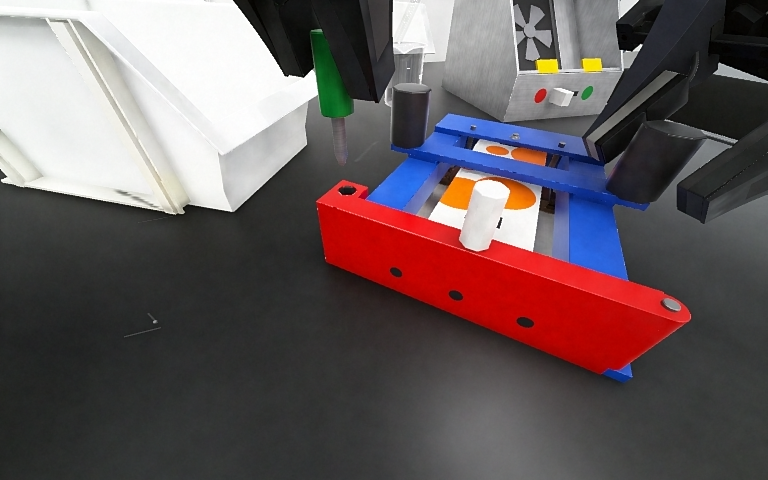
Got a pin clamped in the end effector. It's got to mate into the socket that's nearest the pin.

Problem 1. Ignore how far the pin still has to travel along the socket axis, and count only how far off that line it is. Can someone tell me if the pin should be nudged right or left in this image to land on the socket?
It should be nudged right.

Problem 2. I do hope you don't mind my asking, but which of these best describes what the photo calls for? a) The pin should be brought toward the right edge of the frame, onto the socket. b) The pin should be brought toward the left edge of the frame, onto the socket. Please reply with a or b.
a

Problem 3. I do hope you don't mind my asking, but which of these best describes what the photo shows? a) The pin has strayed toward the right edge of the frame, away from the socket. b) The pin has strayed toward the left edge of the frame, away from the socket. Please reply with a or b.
b

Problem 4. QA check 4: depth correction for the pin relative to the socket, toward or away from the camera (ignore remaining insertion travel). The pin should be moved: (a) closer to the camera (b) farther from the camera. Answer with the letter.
a
